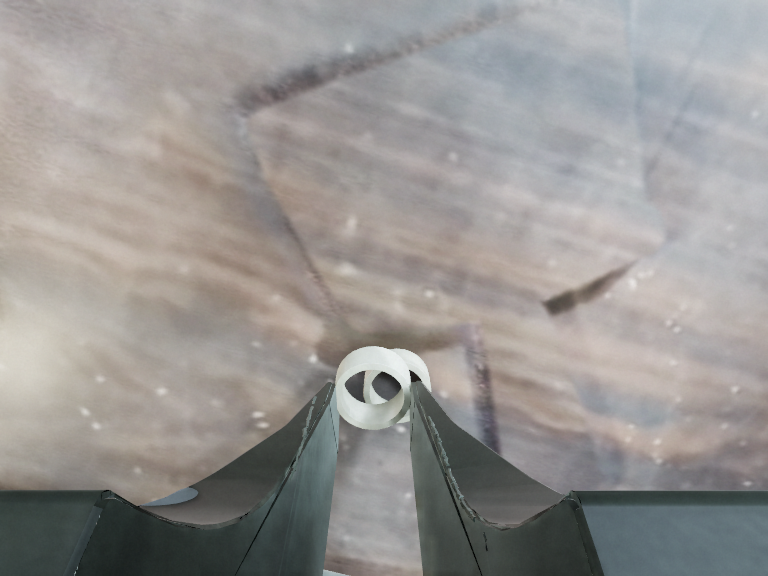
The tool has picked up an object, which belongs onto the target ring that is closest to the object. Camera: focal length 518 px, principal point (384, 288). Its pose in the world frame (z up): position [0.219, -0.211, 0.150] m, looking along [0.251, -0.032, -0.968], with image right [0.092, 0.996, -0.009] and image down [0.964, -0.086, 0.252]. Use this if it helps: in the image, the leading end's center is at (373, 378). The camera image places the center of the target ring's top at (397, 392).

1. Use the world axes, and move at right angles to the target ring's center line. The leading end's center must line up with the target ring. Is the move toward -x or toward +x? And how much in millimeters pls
+x, 9.7 mm
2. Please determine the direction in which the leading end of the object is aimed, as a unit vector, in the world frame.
[-0.11, 0.01, -0.99]
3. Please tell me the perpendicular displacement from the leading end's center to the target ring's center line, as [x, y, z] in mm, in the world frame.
[9.7, 6.2, 0.0]
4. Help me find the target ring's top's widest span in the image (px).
68 px
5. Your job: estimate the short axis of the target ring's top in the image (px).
62 px
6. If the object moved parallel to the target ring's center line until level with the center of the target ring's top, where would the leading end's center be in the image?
(374, 365)
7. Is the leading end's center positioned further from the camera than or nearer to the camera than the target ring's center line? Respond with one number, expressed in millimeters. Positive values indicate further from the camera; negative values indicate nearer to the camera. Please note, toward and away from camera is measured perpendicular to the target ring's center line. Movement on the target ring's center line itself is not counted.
-9.0
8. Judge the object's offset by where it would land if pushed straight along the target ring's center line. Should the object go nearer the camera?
No
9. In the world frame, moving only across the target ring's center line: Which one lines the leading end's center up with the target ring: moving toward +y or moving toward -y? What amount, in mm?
+y, 6.2 mm
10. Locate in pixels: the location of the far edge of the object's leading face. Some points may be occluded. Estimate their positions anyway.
(373, 410)
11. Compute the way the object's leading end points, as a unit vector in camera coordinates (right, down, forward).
[0.01, -0.36, 0.93]
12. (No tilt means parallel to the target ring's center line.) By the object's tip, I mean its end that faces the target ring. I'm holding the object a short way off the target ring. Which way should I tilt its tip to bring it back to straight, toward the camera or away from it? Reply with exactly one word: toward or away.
away
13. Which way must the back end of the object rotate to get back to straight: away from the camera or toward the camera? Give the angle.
Toward the camera, 6°
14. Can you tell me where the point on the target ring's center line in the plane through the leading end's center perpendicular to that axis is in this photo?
(397, 407)
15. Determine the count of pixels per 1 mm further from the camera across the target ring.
3.0
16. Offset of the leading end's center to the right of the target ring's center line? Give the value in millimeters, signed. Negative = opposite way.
-7.2
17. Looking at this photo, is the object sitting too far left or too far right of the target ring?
It's sitting too far left.
